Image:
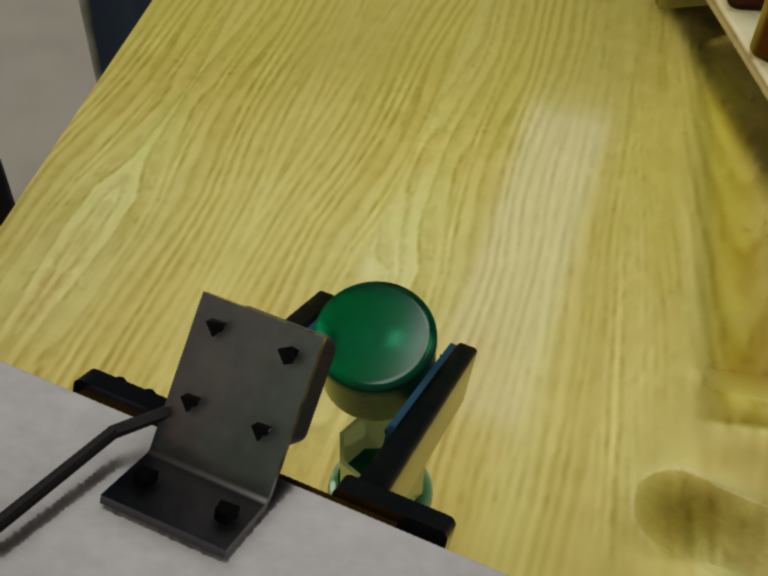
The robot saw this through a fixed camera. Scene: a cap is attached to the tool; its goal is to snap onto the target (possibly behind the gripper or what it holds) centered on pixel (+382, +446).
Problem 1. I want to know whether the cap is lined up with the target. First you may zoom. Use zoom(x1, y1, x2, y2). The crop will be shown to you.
zoom(260, 280, 540, 560)
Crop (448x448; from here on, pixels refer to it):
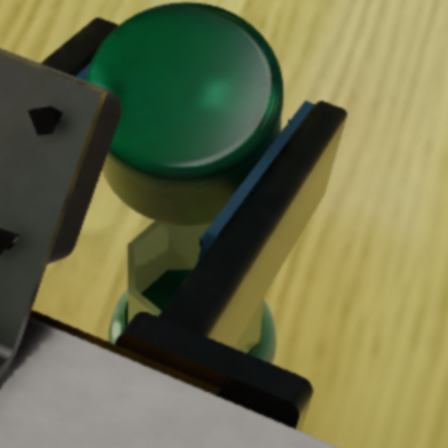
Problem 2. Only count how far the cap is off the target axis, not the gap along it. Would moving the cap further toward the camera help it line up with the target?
Yes
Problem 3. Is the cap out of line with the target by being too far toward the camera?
No
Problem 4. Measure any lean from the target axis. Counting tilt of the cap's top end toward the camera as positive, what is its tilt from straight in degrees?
11°
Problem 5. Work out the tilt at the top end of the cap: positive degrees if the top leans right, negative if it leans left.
-3°
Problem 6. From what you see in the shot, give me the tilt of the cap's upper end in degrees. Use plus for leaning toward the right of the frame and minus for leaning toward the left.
-3°
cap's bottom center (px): [189, 141]
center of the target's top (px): [196, 266]
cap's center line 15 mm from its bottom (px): [185, 105]
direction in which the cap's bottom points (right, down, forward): [0.04, 0.50, 0.87]
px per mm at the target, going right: 5.0
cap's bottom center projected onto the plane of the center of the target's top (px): [186, 240]
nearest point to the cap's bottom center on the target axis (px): [200, 168]
